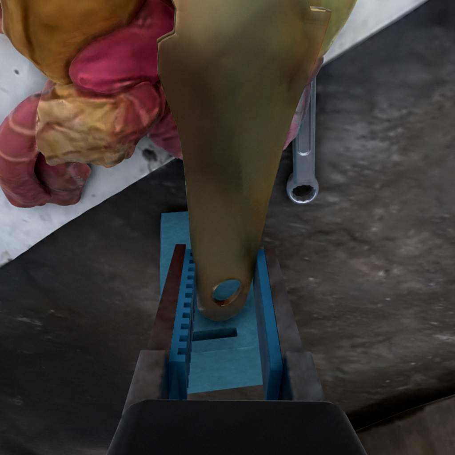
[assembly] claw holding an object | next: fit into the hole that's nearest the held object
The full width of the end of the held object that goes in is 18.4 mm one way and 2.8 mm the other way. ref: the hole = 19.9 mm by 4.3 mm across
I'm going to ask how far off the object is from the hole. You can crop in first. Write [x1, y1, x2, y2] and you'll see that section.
[110, 160, 330, 380]
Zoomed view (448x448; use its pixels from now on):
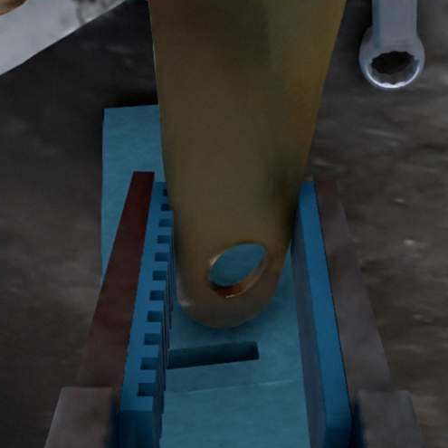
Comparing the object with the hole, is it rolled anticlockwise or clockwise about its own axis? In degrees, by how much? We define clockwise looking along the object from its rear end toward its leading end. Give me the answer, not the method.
1° anticlockwise
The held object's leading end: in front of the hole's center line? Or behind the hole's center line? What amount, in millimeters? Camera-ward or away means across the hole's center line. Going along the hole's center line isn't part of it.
2.1 mm behind
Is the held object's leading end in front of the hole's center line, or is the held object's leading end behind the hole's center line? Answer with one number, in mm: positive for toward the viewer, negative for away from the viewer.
-2.1
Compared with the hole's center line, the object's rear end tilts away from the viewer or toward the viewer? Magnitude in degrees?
0°
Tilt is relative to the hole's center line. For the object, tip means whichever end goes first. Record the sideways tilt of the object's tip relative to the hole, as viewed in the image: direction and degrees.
Left, 2°
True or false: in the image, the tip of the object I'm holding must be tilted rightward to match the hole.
True
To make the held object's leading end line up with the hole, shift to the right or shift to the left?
left
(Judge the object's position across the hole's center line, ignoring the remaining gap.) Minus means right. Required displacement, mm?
3.5 mm
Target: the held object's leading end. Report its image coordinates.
(225, 323)
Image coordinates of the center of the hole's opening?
(208, 355)
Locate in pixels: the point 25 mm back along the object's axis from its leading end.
(228, 238)
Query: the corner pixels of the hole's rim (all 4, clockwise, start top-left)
(157, 351), (256, 340), (259, 359), (158, 370)
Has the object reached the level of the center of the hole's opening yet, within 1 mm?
no
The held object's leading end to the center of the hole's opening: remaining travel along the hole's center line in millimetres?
7.7 mm
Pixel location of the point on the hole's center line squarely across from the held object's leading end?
(207, 332)
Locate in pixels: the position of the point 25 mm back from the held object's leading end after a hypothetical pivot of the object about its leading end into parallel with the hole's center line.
(223, 237)
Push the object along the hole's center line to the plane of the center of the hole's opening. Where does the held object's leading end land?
(225, 345)
